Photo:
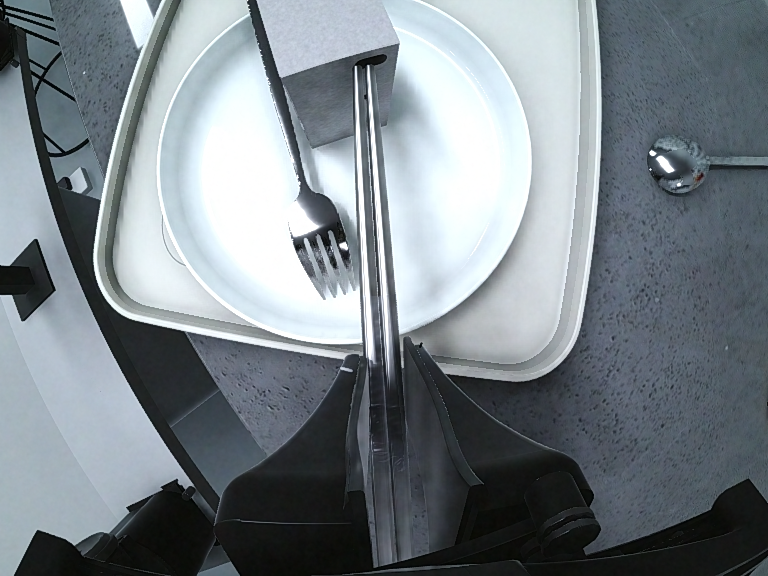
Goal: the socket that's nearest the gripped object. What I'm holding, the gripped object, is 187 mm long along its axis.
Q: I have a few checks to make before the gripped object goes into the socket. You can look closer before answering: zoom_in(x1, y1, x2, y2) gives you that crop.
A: zoom_in(310, 20, 430, 140)
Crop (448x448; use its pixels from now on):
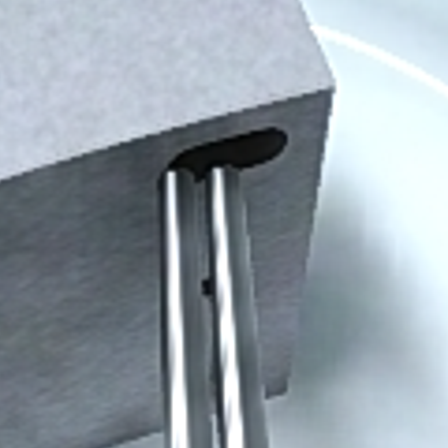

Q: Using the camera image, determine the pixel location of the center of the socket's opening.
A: (227, 156)

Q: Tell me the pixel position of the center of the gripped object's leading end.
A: (199, 171)

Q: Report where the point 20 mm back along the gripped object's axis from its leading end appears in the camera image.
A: (212, 377)

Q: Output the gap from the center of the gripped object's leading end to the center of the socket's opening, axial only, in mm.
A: 1.7 mm

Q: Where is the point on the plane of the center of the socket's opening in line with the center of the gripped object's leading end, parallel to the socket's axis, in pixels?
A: (193, 157)

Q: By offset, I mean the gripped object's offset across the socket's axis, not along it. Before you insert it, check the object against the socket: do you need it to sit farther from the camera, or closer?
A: Farther

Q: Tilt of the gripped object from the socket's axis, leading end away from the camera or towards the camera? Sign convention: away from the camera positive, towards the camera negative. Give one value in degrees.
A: 2

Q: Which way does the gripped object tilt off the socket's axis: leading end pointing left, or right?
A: Right

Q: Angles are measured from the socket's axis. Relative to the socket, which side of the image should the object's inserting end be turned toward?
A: Left
